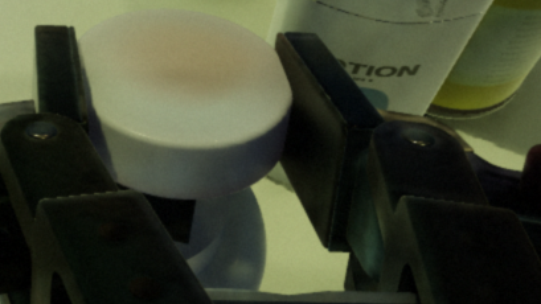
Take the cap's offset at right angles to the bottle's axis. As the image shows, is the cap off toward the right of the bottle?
Yes
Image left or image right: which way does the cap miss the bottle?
Image right
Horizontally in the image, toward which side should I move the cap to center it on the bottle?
The left.
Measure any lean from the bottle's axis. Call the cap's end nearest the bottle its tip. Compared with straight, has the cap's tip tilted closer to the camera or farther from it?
Closer to the camera.
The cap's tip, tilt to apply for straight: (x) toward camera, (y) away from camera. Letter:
y
